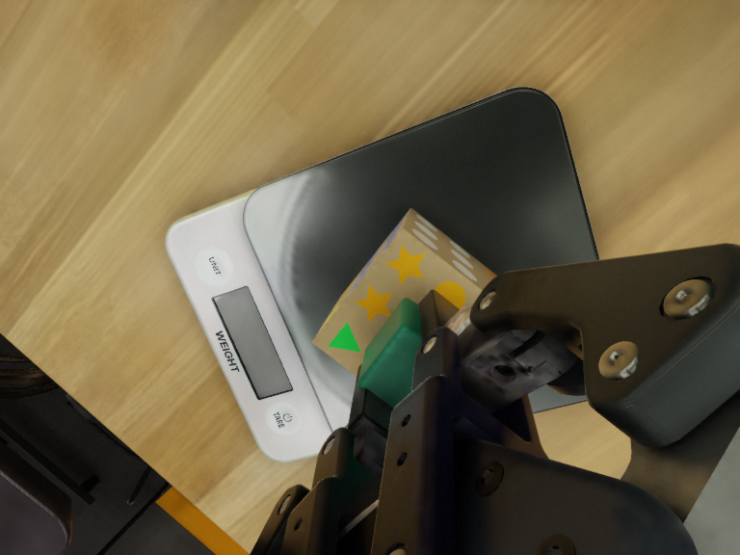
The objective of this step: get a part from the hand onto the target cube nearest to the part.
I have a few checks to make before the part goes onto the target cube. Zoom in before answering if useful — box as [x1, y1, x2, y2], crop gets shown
[230, 120, 570, 460]
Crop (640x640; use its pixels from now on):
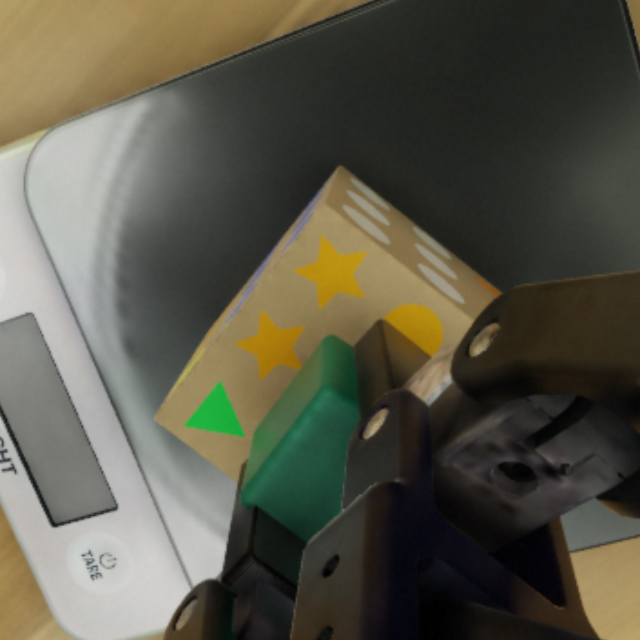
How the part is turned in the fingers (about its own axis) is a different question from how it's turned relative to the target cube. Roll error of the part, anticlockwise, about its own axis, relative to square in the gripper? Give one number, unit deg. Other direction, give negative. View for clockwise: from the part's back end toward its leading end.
+6
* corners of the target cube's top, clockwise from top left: (324, 201), (562, 389), (369, 585), (151, 419)
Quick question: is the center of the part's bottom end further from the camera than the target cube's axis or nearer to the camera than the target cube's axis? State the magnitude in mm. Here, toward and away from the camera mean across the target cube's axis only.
0.1 mm nearer
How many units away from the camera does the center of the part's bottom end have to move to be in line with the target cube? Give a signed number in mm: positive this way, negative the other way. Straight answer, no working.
+0.1
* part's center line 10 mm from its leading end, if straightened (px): (343, 442)
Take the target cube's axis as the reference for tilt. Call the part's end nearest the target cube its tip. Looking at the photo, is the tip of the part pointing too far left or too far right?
It's pointing too far left.
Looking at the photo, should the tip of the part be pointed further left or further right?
It should be pointed further right.
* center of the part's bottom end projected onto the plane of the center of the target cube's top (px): (348, 404)
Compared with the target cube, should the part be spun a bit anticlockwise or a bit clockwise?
clockwise
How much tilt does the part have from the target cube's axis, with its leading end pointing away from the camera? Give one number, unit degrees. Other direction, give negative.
-2
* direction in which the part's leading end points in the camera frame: [0.09, -0.31, 0.95]
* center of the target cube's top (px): (348, 404)
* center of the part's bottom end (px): (346, 419)
